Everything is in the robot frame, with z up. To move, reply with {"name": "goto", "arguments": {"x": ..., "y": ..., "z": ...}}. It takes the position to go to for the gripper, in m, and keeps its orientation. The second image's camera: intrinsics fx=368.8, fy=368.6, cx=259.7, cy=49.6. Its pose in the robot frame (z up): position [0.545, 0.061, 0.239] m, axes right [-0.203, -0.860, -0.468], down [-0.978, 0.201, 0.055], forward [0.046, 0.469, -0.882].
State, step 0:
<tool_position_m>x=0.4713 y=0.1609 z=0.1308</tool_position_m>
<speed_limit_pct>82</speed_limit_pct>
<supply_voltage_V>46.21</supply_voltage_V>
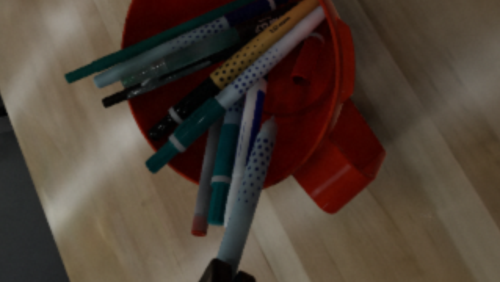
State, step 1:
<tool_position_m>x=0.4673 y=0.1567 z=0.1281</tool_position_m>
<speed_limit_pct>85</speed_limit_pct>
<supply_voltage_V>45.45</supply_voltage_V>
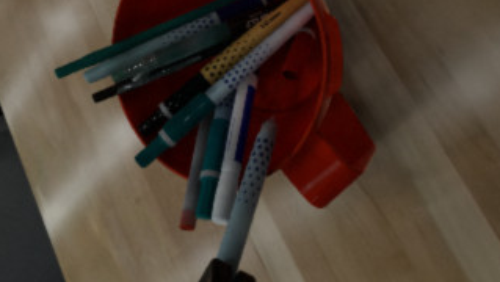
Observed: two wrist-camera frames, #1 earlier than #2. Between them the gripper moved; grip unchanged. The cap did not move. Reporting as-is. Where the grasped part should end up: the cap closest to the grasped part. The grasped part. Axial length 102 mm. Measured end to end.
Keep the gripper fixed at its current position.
{"name": "goto", "arguments": {"x": 0.4673, "y": 0.1567, "z": 0.1281}}
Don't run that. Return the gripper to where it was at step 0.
{"name": "goto", "arguments": {"x": 0.4713, "y": 0.1609, "z": 0.1308}}
